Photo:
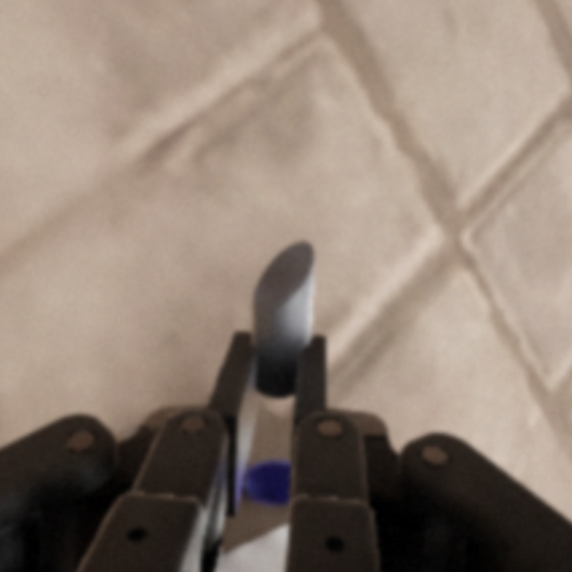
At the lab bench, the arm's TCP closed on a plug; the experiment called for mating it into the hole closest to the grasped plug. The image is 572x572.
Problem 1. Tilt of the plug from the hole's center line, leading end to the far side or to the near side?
far side
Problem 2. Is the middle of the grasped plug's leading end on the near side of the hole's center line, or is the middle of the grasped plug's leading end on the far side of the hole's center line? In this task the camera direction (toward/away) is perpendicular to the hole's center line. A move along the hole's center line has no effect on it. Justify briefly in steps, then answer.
Leading end at (278, 385), hole at (275, 481)
Gap along the axis ≈ 23.1 mm
Pushed straight in, it lands at (274, 477)
Its miss has a component of 4.0 px to the far side
Scale that way ≈ 2.46 px/mm
Offset = 4.0 / 2.46 = 1.6 mm
Answer: far side
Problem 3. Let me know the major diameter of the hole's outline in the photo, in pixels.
62 px
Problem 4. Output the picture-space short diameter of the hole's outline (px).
38 px
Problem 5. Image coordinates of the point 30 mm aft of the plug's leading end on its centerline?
(283, 273)
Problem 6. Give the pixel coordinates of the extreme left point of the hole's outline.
(244, 481)
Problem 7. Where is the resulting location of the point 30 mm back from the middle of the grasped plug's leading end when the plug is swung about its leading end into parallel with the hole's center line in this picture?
(283, 265)
